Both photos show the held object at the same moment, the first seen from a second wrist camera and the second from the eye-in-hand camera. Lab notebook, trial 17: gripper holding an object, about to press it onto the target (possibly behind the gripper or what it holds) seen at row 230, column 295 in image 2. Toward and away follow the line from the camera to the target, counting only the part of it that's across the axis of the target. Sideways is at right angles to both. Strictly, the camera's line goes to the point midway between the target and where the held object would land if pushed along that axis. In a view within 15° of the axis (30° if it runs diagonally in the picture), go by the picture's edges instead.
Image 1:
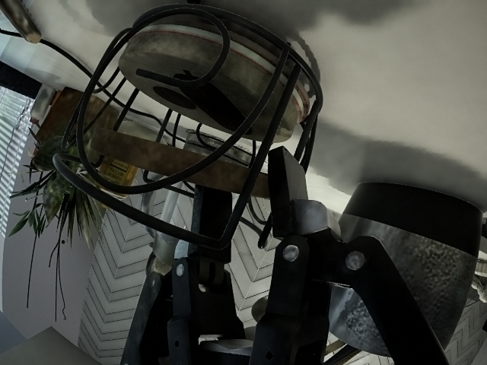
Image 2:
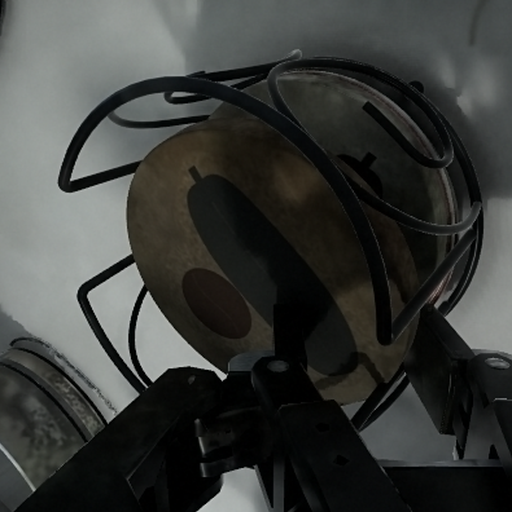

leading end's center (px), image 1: (190, 152)
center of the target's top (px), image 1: (201, 105)
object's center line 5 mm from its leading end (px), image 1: (188, 161)
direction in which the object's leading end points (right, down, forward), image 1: [0.27, -0.96, -0.05]
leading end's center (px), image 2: (266, 271)
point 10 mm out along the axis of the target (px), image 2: (279, 241)
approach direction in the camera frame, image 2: [0.57, -0.47, 0.68]
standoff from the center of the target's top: 25.6 mm
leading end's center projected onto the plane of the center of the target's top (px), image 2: (306, 240)
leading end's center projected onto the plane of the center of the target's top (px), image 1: (210, 107)
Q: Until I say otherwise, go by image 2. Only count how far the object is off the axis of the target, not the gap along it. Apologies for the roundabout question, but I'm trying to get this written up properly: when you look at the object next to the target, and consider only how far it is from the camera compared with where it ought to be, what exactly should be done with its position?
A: Move it farther from the camera
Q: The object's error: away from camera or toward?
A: Toward the camera.
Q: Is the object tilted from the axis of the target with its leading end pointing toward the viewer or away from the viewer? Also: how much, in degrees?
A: toward, 4°
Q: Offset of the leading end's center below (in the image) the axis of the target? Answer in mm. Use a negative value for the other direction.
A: 5.2
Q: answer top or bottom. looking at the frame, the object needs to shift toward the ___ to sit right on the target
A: top
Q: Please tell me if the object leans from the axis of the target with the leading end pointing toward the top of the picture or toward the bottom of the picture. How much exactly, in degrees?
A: up, 7°
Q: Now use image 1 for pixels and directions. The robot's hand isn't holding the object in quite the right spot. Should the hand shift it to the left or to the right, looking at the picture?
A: It should shift it to the left.
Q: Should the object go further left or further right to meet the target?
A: left
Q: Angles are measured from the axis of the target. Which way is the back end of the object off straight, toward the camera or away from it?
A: Away from the camera, by 3°.
